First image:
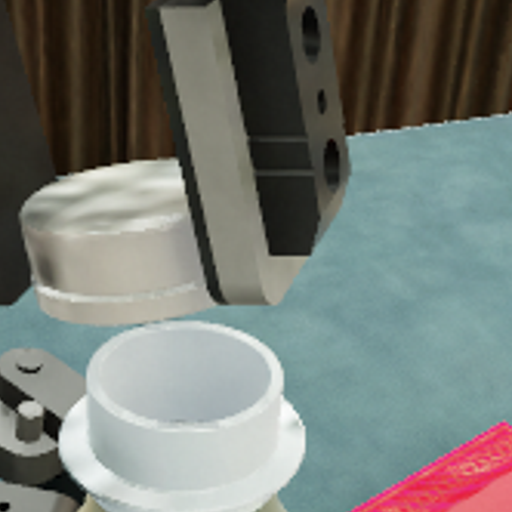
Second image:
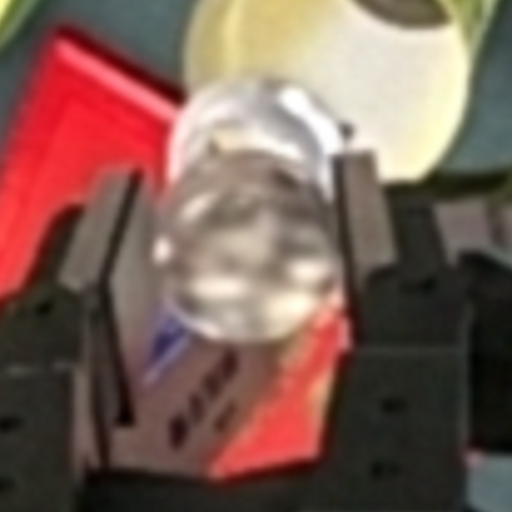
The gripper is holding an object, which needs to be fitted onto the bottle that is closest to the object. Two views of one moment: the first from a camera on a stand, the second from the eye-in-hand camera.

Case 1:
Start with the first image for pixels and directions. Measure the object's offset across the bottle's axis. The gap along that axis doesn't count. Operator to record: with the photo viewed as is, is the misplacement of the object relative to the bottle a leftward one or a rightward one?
Leftward

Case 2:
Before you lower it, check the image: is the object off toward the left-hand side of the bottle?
Yes

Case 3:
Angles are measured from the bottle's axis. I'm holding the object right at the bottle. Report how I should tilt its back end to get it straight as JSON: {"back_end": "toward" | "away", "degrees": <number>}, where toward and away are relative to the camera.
{"back_end": "toward", "degrees": 12}

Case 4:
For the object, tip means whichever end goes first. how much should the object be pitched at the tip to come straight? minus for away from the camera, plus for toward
-12°

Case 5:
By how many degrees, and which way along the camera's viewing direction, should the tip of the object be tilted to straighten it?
12° away from the camera

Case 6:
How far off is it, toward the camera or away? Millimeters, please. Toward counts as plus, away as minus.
-2 mm

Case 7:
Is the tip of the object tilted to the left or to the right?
The tip is tilted to the right.

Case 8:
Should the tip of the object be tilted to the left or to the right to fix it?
The tip should be tilted to the left.
